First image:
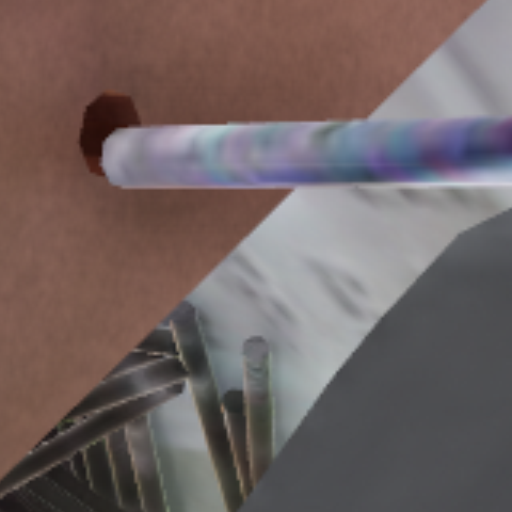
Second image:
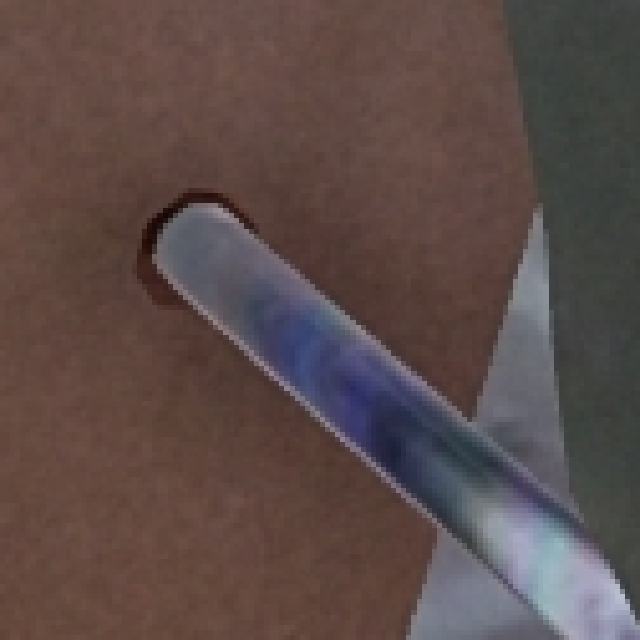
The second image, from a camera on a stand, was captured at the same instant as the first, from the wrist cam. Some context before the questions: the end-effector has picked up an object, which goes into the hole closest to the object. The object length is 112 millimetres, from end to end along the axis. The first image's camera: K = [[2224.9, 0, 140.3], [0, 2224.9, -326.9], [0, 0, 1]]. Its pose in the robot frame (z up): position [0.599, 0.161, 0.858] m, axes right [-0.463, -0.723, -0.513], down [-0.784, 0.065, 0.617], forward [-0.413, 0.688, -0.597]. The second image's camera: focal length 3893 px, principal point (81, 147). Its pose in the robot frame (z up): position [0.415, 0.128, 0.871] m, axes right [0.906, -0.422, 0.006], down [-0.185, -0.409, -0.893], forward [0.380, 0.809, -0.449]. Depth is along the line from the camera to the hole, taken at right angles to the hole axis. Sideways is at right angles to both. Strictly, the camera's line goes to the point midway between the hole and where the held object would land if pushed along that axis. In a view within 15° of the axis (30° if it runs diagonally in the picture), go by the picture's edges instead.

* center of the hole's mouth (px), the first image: (110, 134)
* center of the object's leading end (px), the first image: (122, 158)
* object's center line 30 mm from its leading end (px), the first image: (420, 152)
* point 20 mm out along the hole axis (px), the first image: (302, 155)
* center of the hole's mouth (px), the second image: (196, 249)
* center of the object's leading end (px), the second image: (193, 243)
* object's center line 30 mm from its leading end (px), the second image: (530, 542)
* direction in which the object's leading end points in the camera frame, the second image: [-0.50, -0.44, 0.75]
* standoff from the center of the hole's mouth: 1.6 mm
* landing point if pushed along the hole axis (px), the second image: (178, 229)
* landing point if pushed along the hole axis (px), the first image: (107, 156)
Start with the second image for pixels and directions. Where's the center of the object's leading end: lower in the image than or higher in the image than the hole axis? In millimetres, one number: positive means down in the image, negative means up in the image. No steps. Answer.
-0.1
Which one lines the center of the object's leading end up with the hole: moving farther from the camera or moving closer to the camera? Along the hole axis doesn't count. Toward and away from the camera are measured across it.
farther
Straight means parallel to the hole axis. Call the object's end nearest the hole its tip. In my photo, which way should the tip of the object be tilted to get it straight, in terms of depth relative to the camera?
Away from the camera
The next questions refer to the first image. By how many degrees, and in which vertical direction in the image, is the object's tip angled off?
5° down
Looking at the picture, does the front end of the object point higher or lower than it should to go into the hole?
lower
